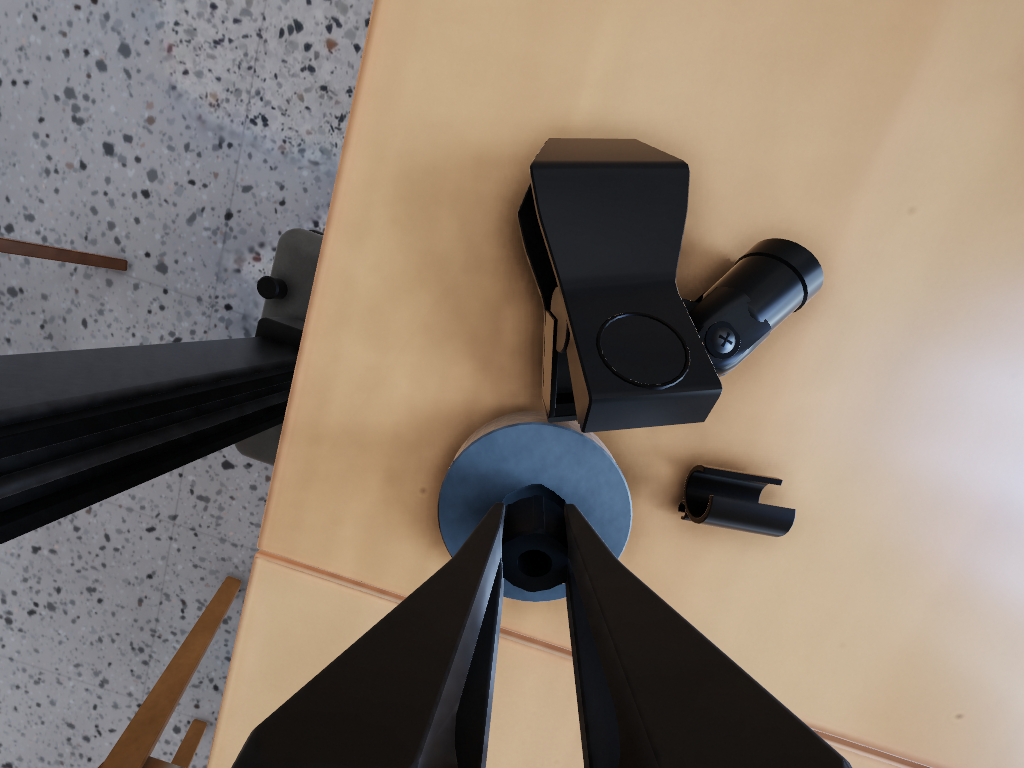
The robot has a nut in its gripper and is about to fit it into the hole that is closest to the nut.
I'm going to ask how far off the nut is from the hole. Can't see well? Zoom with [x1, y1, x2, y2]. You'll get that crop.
[450, 400, 620, 570]
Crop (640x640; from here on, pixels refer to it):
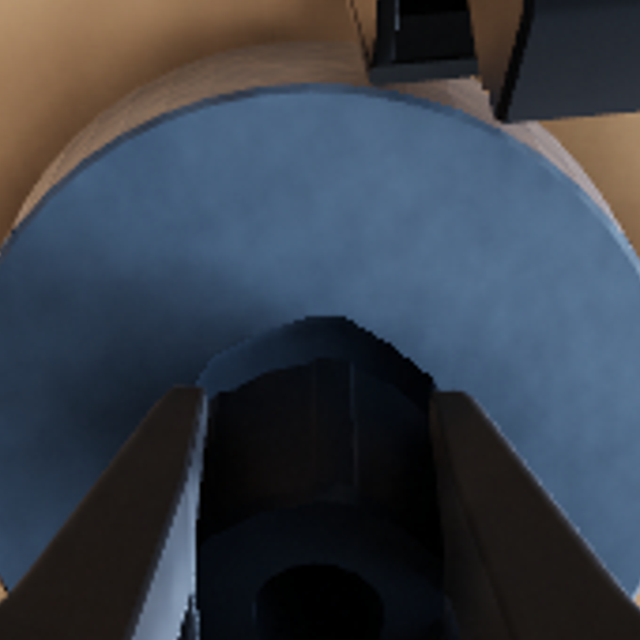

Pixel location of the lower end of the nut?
(317, 462)

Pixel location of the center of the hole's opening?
(315, 440)

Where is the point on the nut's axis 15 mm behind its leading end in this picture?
(318, 607)

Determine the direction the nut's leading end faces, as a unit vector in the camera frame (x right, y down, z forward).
[0.05, -0.34, 0.94]

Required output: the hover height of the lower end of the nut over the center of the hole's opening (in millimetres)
6.7 mm

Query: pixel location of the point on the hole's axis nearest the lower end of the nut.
(316, 483)

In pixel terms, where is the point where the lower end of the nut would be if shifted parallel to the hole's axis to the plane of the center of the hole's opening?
(316, 420)

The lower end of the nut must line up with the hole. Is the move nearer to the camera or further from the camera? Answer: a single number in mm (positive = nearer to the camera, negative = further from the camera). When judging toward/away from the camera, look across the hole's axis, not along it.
-1.9

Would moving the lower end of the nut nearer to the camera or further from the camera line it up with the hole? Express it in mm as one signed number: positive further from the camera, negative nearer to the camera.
1.9

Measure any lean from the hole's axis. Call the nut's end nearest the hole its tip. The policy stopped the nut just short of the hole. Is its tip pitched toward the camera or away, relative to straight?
Its tip is pitched toward the camera.

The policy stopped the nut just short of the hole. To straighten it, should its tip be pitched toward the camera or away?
Its tip should be pitched away from the camera.
